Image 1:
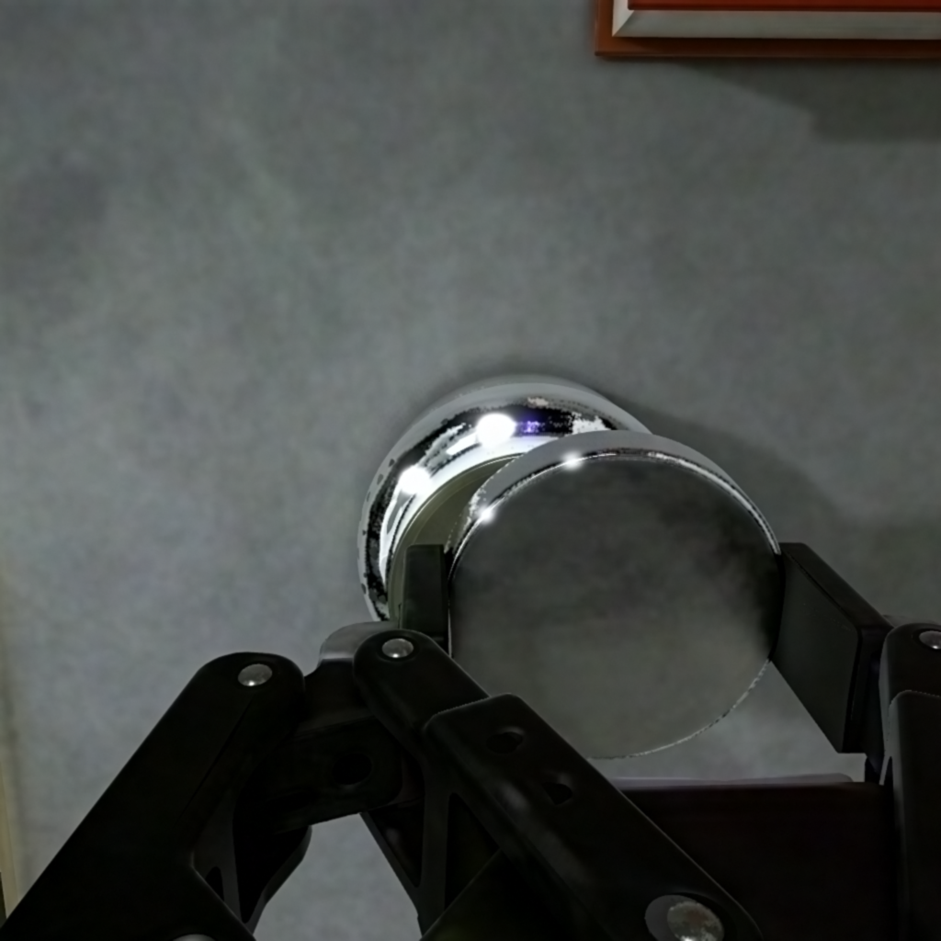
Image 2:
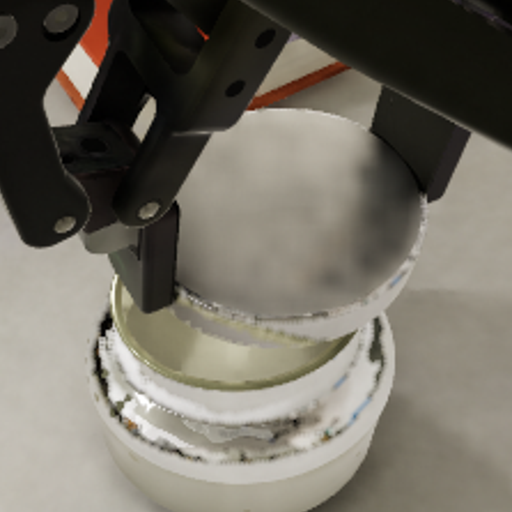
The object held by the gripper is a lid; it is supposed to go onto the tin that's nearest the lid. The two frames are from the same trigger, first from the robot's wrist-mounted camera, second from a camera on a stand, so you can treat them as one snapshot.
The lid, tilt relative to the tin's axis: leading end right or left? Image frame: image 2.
Left
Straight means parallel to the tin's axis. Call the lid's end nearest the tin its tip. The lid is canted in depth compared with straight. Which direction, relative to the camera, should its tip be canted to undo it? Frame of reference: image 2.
Toward the camera
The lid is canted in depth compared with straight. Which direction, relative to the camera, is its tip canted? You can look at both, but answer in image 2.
Away from the camera
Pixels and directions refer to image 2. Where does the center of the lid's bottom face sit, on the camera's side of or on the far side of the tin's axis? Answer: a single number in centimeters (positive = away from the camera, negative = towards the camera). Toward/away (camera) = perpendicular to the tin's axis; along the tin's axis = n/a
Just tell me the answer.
1.07
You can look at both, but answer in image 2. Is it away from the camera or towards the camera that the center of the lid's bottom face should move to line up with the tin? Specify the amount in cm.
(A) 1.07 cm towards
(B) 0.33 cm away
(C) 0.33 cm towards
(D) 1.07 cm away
A
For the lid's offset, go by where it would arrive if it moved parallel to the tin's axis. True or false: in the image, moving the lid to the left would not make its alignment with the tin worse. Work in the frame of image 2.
True
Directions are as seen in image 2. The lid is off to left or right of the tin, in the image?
Right
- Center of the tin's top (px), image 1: (536, 599)
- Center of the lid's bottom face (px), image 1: (603, 586)
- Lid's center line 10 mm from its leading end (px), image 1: (612, 611)
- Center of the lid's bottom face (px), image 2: (268, 238)
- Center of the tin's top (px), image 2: (232, 287)
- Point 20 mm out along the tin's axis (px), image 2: (233, 233)
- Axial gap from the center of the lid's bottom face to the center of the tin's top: 0.60 cm
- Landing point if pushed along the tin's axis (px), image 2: (267, 254)
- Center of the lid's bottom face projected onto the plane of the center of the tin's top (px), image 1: (598, 575)
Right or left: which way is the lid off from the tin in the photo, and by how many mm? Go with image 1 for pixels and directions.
Right, 13.2 mm
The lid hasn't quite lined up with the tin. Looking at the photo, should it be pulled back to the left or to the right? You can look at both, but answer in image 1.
It should be pulled back to the left.
